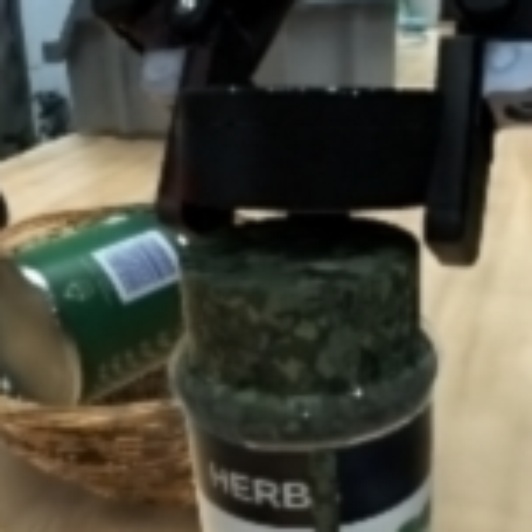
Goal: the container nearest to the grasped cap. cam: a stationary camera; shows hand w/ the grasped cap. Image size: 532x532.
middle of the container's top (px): (298, 247)
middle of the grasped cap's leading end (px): (313, 194)
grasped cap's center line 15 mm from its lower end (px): (314, 113)
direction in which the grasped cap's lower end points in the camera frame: [-0.01, 0.98, 0.22]
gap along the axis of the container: 5 mm
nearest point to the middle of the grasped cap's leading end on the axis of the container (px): (296, 217)
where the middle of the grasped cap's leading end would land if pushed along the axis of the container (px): (315, 222)
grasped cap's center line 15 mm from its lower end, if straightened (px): (309, 114)
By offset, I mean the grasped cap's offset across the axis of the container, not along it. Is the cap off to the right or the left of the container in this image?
The right
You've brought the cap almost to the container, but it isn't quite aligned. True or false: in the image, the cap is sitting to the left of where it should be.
False
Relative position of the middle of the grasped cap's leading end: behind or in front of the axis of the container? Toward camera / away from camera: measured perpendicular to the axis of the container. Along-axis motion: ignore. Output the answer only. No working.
behind
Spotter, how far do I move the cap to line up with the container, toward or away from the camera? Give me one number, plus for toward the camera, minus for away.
+14 mm
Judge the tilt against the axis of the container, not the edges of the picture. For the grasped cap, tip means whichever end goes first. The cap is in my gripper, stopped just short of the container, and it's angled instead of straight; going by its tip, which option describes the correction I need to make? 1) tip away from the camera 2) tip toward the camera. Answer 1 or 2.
1
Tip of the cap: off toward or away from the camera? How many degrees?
Toward, 8°
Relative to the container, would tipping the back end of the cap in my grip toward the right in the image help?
No
